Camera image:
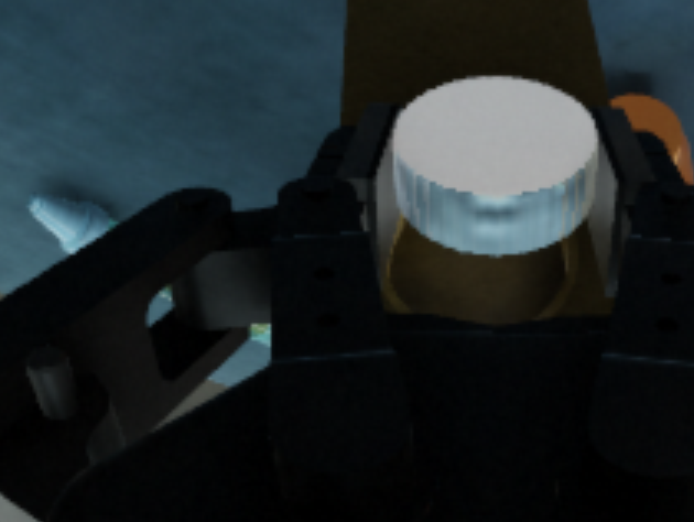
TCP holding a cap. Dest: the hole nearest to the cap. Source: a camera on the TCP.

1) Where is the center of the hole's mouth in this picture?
(477, 251)
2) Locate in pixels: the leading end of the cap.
(494, 186)
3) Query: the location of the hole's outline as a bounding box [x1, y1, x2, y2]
[385, 172, 568, 337]
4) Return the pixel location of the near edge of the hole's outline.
(476, 337)
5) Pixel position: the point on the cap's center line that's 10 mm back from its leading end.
(495, 146)
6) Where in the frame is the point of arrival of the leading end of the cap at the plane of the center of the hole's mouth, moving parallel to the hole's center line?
(493, 233)
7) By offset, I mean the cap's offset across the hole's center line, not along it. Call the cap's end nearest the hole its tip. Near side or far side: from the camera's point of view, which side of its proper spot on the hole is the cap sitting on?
Far side
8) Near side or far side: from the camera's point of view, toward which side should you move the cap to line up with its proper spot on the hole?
Near side
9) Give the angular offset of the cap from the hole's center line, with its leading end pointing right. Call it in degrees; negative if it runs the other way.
0
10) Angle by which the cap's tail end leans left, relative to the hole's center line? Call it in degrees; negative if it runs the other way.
0
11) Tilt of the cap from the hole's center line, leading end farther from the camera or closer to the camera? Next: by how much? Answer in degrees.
21 deg closer
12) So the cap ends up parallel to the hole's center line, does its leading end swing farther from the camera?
Yes
